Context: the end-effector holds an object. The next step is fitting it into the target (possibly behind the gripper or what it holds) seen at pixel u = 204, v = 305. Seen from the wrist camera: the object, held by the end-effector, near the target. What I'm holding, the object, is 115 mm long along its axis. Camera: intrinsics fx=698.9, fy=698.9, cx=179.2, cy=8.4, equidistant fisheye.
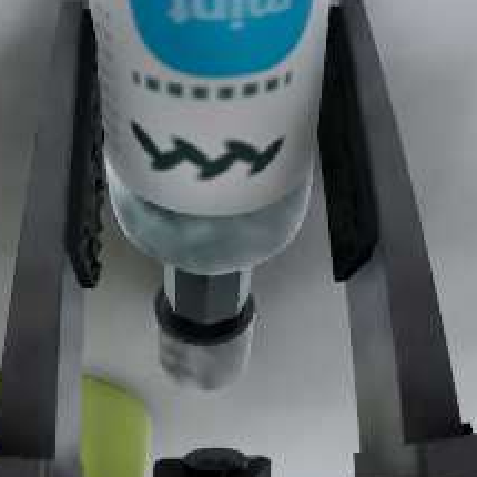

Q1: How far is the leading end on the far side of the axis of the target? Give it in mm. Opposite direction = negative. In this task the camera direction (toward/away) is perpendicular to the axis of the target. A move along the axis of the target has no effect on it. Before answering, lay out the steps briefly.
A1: Leading end at (207, 293), target at (204, 305)
Gap along the axis ≈ 7.4 mm
Pushed straight in, it lands at (206, 311)
Its miss has a component of 6.1 px to the near side
Scale that way ≈ 3.17 px/mm
Offset = 6.1 / 3.17 = 1.9 mm
Final answer: -1.9
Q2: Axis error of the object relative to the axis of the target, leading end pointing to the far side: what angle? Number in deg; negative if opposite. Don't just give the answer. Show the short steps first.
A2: Leading end at (207, 293)
50 mm back along its center line: (210, 122)
If it were straight, that would be at (213, 127)
The difference has a component of 5.5 px to the far side
At about 3.18 px/mm, that's 5.5 / 3.18 = 1.7 mm
Its back end leans asin(1.7 / 50) = 2° that way, so its leading end points to the near side
Final answer: -2
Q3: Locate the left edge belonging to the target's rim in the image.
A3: (161, 303)
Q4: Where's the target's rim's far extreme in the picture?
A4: (205, 273)
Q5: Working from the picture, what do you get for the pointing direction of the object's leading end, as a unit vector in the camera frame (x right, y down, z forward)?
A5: [0.01, 0.90, 0.44]
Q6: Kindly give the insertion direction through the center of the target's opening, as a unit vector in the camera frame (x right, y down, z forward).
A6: [0.00, 0.88, 0.47]
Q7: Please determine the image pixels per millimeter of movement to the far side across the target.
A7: 3.2
